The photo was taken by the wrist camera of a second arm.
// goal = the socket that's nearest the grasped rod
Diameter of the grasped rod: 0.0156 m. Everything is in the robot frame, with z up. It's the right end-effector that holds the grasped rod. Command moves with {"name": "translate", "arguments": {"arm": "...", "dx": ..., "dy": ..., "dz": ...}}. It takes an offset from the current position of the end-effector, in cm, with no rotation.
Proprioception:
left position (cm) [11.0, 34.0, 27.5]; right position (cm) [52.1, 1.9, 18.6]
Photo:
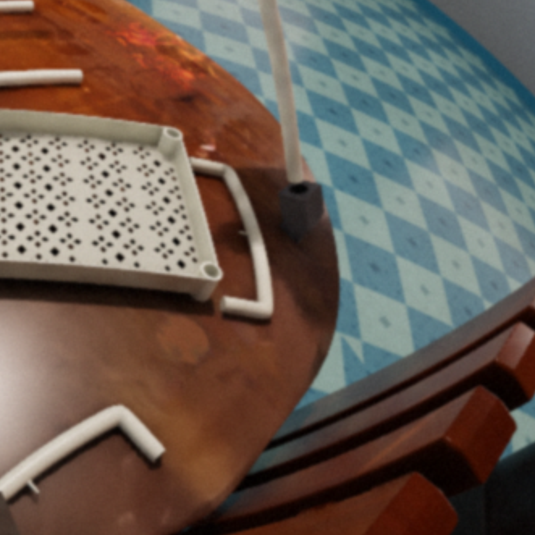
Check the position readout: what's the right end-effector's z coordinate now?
18.6
